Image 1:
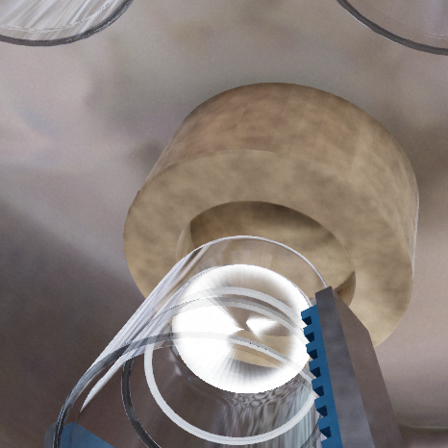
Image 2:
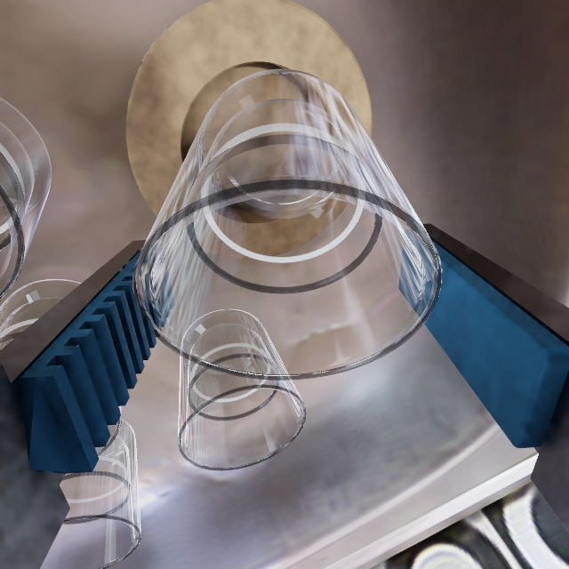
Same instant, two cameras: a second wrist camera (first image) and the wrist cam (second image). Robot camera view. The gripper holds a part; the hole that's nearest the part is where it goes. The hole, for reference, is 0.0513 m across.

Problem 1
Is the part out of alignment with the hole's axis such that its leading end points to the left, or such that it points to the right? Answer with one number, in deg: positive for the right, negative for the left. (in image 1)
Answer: -1

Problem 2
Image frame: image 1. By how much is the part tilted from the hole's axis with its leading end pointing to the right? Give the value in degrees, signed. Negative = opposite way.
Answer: -1

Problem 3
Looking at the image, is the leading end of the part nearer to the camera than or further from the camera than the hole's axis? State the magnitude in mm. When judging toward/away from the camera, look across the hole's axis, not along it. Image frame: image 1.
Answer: 4.3 mm further

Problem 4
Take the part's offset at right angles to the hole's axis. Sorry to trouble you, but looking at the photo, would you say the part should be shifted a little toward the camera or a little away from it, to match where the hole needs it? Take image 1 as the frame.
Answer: toward

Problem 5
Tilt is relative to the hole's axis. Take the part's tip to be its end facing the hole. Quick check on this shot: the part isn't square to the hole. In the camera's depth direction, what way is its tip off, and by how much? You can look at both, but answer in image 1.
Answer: Away from the camera, 20°

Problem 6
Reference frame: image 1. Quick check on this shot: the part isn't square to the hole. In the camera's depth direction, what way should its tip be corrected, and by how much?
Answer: Toward the camera, 20°
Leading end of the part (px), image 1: (247, 315)
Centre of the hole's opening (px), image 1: (264, 273)
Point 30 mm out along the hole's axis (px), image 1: (237, 357)
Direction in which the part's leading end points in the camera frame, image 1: [0.03, -0.28, 0.96]
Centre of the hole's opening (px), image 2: (260, 151)
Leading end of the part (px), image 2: (281, 152)
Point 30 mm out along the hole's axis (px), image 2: (287, 180)
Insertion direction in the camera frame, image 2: [-0.29, -0.54, 0.79]
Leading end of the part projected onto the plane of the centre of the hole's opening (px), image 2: (270, 143)
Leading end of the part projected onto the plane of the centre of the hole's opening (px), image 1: (258, 282)

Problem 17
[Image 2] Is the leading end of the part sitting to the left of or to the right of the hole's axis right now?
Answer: Right
